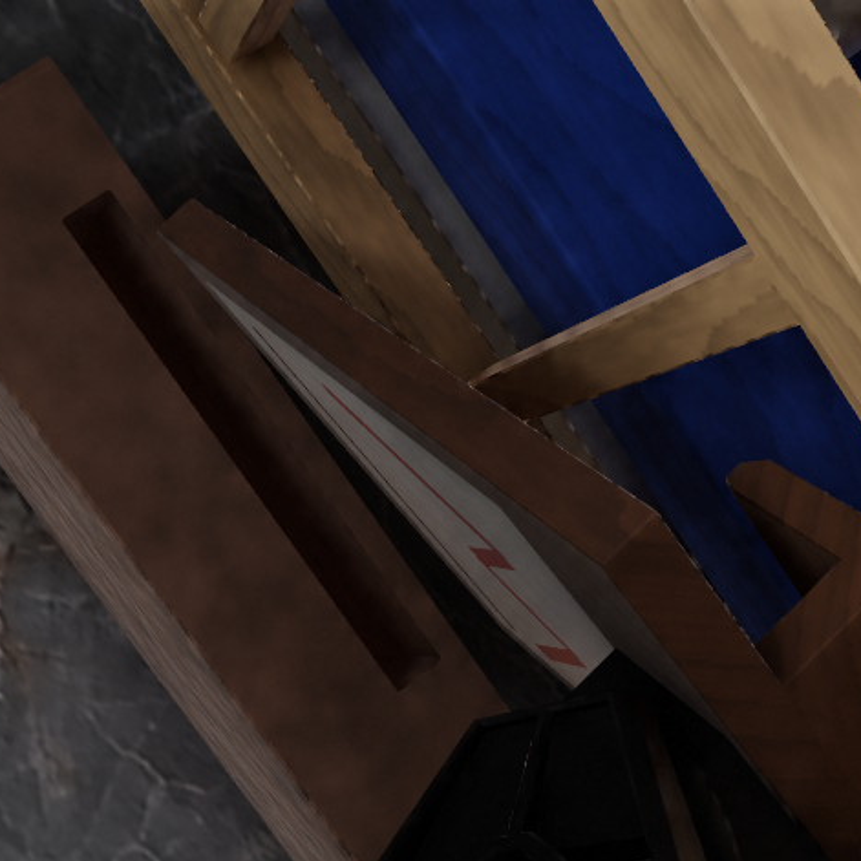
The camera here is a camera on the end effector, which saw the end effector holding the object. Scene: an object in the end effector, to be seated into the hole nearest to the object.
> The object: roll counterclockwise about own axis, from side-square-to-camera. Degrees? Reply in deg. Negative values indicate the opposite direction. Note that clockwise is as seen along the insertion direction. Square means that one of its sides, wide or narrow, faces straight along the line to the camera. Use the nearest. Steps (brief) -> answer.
Across its leading end, its midline runs from (349, 453) to (380, 422)
Square to the camera, that would run from (351, 455) to (378, 420)
So it's rolled about 9° clockwise
=> -9
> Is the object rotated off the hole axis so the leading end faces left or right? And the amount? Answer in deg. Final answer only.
Left, 12°
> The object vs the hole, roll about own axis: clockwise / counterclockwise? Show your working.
Across its leading end, its midline runs from (349, 453) to (380, 422)
Matched to the hole, that would run from (346, 450) to (382, 425)
So it's rolled about 11° counterclockwise
=> Counterclockwise
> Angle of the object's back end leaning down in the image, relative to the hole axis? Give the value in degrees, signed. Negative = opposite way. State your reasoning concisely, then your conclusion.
Leading end at (365, 437)
50 mm back along its center line: (603, 629)
If it were straight, that would be at (515, 370)
The difference has a component of 250.5 px down in the image
At about 11.39 px/mm, that's 250.5 / 11.39 = 22.0 mm
Its back end leans asin(22.0 / 50) = 26° that way, so its leading end points up in the image
=> 26
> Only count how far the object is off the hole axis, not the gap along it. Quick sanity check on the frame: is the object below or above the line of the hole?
Below
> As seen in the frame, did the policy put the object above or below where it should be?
Below
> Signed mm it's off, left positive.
-7.0 mm
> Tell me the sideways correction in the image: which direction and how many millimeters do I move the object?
Left, 7.0 mm
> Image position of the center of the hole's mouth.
(257, 446)
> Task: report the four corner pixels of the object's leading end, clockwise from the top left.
(156, 232), (193, 198), (530, 601), (502, 629)
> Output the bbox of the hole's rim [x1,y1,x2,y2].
[60, 188, 441, 692]
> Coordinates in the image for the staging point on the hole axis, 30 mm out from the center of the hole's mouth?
(311, 416)
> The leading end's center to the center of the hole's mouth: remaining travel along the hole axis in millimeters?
Hard to tell when looking along the axis: roughly 13 to 36 mm. A side view would help.
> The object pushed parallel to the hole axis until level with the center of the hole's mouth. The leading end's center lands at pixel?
(311, 461)
